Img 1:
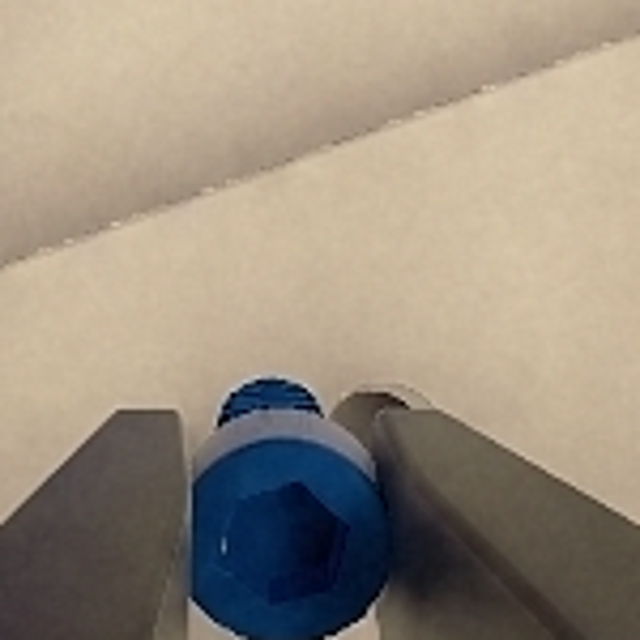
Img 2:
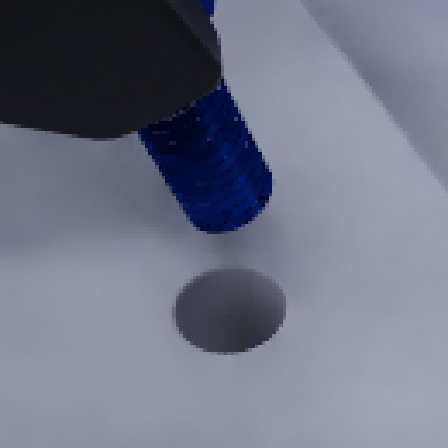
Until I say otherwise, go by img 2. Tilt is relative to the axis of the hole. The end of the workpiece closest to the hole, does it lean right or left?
It leans right.

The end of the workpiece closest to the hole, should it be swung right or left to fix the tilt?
It should be swung left.

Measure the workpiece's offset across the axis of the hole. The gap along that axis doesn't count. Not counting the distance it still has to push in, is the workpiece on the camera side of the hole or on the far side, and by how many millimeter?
On the far side, 9 mm.

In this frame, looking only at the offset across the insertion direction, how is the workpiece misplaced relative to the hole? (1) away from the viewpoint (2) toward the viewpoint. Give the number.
1

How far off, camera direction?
9 mm too far from the camera.

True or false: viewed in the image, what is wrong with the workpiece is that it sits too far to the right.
True

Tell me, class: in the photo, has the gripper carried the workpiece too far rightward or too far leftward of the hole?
It has carried it too far rightward.
